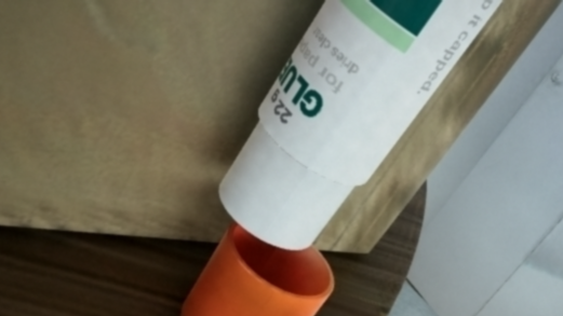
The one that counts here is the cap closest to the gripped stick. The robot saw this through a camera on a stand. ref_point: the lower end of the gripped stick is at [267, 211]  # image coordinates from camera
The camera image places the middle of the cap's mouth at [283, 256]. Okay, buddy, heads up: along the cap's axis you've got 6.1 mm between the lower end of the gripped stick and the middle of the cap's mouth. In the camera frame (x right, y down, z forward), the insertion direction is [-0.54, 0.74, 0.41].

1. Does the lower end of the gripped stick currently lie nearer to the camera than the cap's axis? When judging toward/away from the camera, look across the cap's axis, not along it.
no
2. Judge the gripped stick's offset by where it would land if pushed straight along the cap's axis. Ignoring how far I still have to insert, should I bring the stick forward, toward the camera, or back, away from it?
I should bring it forward.
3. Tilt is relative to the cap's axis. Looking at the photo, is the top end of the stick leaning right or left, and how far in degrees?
Right, 2°
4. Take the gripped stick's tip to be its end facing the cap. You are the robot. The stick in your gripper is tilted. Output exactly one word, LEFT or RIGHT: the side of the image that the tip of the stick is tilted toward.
LEFT
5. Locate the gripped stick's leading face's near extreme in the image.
[251, 233]
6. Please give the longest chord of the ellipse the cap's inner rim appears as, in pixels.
109 px
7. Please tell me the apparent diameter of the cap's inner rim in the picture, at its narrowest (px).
55 px
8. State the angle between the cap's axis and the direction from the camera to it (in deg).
60°
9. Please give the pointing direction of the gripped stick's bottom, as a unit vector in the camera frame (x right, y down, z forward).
[-0.56, 0.72, 0.42]
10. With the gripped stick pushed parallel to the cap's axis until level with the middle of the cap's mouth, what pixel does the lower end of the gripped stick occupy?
[254, 232]
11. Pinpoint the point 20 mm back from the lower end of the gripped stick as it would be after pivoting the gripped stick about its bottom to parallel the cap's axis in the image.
[314, 138]
